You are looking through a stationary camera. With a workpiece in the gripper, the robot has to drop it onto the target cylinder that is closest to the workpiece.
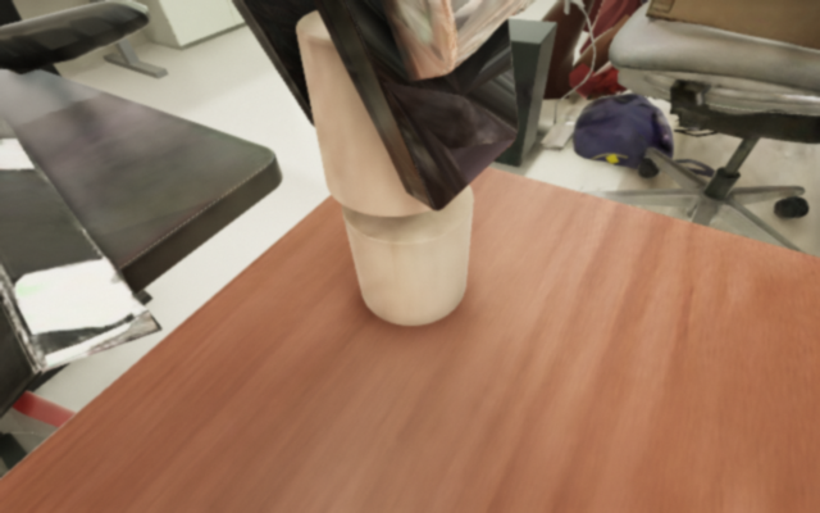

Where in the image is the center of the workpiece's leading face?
[395, 175]

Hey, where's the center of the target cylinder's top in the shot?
[406, 196]

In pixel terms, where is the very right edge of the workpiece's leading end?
[462, 171]

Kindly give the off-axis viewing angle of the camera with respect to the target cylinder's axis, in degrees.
52

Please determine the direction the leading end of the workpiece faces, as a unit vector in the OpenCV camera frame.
[0.02, 0.71, 0.70]

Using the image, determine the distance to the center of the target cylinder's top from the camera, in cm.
8.4 cm

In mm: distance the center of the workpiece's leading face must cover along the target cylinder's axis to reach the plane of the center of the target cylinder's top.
4.3 mm

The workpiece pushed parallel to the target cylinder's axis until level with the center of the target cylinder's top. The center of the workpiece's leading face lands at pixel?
[396, 191]

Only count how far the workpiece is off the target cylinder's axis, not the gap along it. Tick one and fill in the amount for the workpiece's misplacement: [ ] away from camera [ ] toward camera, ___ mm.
Away from camera, 1.9 mm

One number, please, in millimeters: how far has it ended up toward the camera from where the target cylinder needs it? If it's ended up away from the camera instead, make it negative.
-1.9 mm

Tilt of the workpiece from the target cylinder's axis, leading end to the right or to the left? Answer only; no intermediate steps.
left

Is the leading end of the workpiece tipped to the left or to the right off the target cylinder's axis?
left
